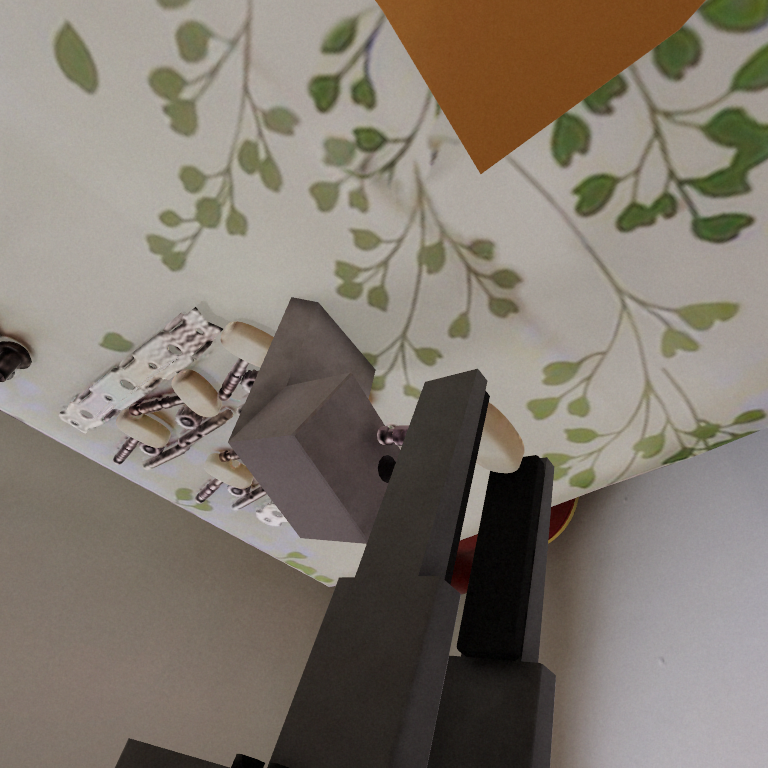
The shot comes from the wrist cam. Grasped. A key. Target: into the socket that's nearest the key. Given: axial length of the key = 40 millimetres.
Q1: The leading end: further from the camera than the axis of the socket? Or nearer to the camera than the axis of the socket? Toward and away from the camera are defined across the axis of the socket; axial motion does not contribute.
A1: nearer

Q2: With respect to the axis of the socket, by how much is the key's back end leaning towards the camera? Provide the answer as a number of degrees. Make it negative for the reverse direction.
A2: -1

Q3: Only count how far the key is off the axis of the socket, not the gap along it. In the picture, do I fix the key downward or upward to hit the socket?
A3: Fix it downward in the picture.

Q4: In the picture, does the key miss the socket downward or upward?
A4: It misses upward in the picture.

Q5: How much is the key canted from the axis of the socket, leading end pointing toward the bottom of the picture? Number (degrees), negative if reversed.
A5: -4
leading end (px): (383, 435)
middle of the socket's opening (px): (387, 468)
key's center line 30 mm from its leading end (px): (476, 435)
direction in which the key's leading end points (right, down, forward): [-0.71, 0.06, 0.70]
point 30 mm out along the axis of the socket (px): (479, 465)
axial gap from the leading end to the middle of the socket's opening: 0.9 mm
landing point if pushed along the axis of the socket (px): (381, 435)
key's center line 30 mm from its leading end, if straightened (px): (475, 426)
